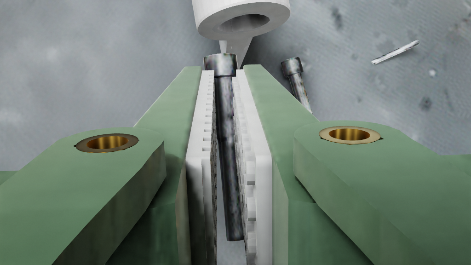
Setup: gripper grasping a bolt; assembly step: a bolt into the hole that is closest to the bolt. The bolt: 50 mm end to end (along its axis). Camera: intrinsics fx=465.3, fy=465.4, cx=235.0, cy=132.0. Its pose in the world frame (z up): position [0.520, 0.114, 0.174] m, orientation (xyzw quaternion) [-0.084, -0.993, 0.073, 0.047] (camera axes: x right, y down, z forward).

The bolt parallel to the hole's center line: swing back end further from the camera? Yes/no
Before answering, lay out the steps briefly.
If it were straight, the bolt would be seen about 73° from end-on
It's seen about 77° from end-on
Its back end leans 77 - 73 = 4° further from the camera, so its leading end points nearer to the camera
Final answer: No

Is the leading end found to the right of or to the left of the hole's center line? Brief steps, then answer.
Leading end at (219,55), hole at (244,23)
Gap along the axis ≈ 7.9 mm
Pushed straight in, it lands at (215,27)
Its miss has a component of 29.5 px to the left
Scale that way ≈ 3.63 px/mm
Offset = 29.5 / 3.63 = 8.1 mm
Final answer: Left

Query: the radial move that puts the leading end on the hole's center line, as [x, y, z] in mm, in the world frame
[-8.1, 0.0, 0.7]

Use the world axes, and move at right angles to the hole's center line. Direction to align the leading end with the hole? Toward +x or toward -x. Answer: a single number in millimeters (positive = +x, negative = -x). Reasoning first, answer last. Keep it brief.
Move to the right ≈ 8.1 mm, along [-0.99, 0.00, 0.14]
Move further from the camera ≈ 0.4 mm, along [-0.14, 0.00, -0.99]
x: 8.1 × -0.99 + 0.4 × -0.14 = -8.1 mm
Final answer: -8.1

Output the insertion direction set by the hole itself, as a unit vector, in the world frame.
[0.00, -1.00, 0.00]

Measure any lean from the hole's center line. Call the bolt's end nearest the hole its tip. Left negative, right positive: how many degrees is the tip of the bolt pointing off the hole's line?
5°

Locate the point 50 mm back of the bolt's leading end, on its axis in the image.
(237,239)

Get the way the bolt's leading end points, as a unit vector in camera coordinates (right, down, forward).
[-0.10, -0.99, 0.06]

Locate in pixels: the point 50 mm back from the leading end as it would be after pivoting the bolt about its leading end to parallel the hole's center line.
(252,239)

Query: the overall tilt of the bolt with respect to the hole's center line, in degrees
6°
